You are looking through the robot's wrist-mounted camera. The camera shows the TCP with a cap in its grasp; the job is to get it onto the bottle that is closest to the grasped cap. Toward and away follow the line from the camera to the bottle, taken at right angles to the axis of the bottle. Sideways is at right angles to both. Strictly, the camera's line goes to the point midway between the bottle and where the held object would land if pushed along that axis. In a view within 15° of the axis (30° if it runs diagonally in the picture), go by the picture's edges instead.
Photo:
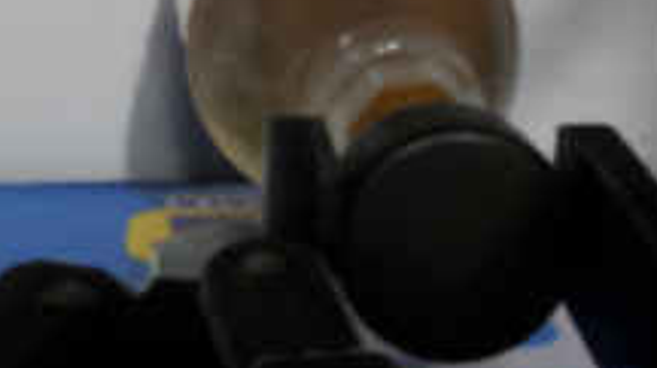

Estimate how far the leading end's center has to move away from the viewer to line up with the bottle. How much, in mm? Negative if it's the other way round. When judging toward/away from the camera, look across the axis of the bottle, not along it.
3.0
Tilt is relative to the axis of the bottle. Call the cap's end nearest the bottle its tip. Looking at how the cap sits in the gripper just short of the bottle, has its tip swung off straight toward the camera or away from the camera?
Its tip has swung 5° away from the camera.
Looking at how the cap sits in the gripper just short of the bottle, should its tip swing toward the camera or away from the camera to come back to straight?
Its tip should swing 5° toward the camera.
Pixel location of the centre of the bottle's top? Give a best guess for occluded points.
(415, 150)
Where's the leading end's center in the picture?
(438, 215)
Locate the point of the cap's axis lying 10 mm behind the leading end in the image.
(453, 239)
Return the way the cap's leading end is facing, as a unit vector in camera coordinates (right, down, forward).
[-0.04, -0.07, 1.00]
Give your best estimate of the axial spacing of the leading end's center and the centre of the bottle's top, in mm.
32.1 mm
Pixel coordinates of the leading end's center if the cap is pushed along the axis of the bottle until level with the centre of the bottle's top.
(396, 140)
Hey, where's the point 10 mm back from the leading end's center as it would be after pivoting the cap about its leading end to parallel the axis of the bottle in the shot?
(455, 245)
